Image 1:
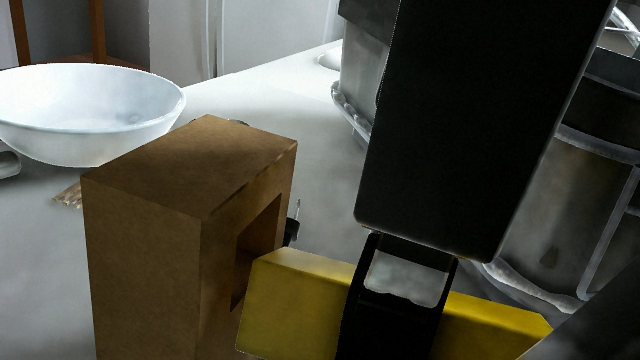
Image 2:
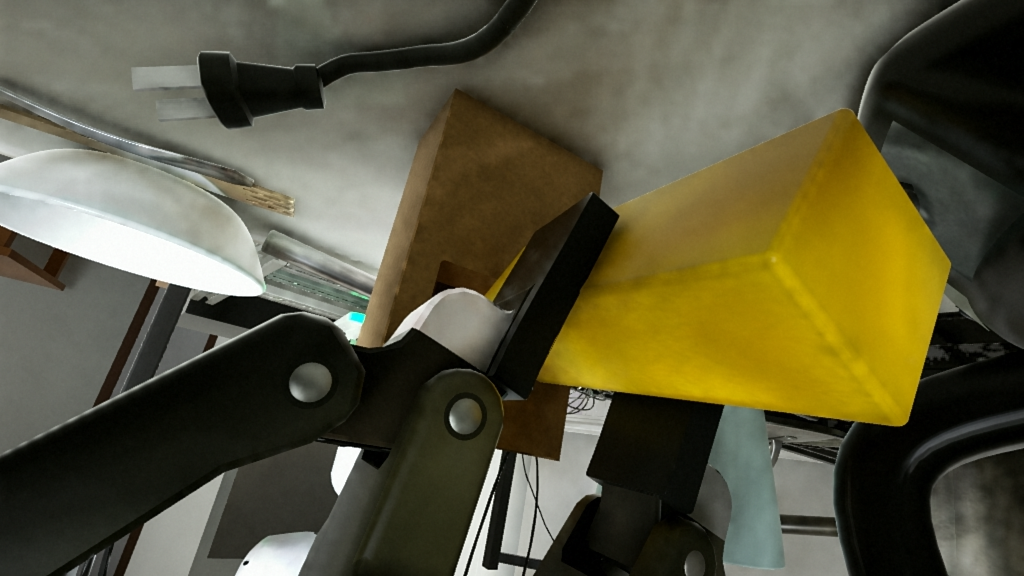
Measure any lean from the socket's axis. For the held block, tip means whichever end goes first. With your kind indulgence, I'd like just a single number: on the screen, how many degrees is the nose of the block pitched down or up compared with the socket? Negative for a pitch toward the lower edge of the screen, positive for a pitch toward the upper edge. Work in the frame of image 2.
+3°
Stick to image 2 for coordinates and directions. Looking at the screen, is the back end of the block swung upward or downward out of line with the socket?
downward
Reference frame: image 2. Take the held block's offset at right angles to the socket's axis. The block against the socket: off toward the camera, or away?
away
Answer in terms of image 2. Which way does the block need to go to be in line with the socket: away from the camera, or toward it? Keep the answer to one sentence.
It needs to go toward the camera.
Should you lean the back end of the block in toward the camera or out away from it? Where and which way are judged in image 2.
away
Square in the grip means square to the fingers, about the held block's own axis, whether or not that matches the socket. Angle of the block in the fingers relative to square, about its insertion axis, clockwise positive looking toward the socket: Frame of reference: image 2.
+6°
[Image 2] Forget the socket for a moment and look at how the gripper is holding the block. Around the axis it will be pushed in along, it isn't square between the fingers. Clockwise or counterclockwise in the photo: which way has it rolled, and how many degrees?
clockwise, 6 degrees
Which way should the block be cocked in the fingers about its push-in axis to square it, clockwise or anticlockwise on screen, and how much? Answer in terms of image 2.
anticlockwise, 6°
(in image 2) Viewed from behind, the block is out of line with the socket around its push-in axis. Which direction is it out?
Clockwise
